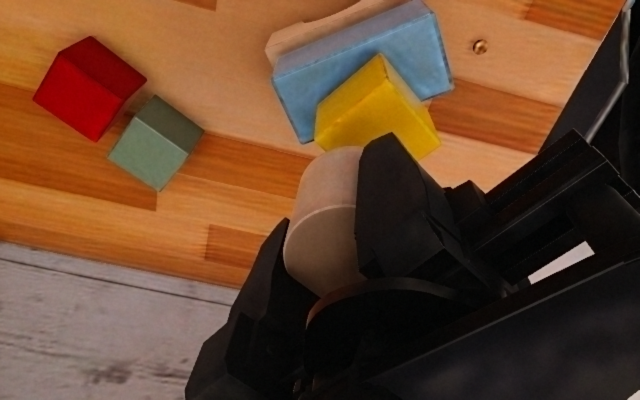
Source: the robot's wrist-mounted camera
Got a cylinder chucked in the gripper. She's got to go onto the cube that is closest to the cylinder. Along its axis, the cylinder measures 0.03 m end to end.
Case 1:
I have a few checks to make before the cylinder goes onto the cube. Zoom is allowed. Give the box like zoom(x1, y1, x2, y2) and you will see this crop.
zoom(180, 0, 510, 330)
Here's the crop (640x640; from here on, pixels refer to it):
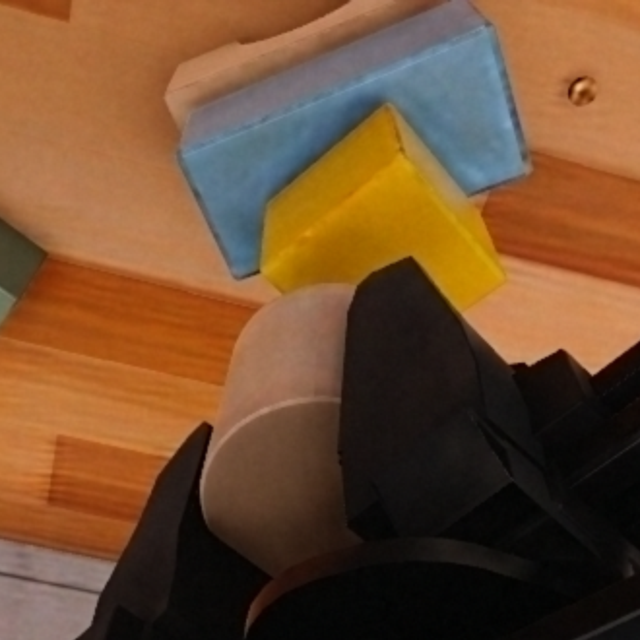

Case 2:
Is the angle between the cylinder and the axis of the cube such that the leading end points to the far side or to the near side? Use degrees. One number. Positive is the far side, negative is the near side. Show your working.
If it were straight, the cylinder would be seen about 32° from end-on
It's seen about 30° from end-on
Its rear end leans 32 - 30 = 2° to the near side, so its leading end points to the far side
Answer: 2

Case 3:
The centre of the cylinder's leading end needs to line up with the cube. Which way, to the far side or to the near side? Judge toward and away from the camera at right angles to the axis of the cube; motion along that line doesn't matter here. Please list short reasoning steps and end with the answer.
Leading end at (332, 372), cube at (383, 277)
Gap along the axis ≈ 21.4 mm
Pushed straight on, it lands at (329, 303)
Its miss has a component of 19.7 px to the far side
Scale that way ≈ 5.5 px/mm
Offset = 19.7 / 5.5 = 3.6 mm
Answer: near side

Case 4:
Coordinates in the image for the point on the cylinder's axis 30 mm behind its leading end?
(328, 504)

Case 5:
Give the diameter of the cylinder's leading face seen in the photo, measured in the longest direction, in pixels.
203 px

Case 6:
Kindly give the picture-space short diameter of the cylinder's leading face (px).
175 px

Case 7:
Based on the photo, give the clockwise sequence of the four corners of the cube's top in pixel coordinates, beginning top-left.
(256, 272), (403, 152), (511, 282), (366, 383)

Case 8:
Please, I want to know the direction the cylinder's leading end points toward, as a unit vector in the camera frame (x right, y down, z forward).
[0.08, -0.52, 0.85]

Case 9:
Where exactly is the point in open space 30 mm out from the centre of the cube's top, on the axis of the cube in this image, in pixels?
(400, 377)

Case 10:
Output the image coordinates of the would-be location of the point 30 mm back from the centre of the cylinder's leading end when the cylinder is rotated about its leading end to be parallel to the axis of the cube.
(338, 511)
